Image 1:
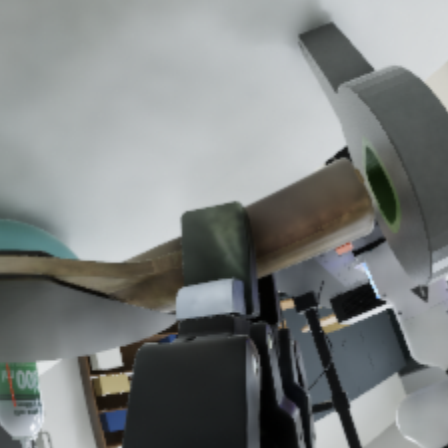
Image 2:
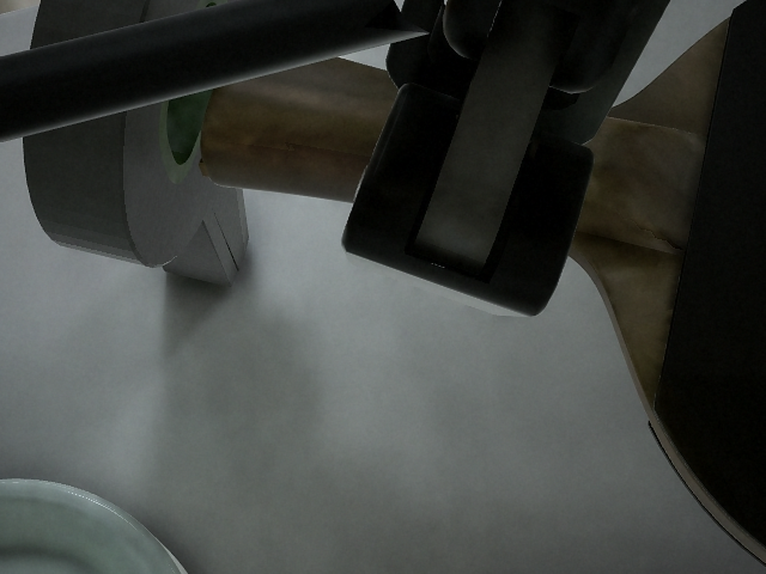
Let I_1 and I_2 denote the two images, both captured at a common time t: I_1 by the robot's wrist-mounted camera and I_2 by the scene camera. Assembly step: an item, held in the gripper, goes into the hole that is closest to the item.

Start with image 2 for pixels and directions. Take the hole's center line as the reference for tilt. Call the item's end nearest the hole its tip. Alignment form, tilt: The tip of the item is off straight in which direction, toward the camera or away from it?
The tip is off straight by 2° away from the camera.
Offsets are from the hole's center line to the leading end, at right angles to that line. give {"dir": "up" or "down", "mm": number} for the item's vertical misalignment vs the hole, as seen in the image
{"dir": "down", "mm": 3.3}
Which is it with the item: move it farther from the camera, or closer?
Move it farther from the camera, 4.1 mm.
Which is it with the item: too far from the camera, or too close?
Too close to the camera, 4.1 mm.
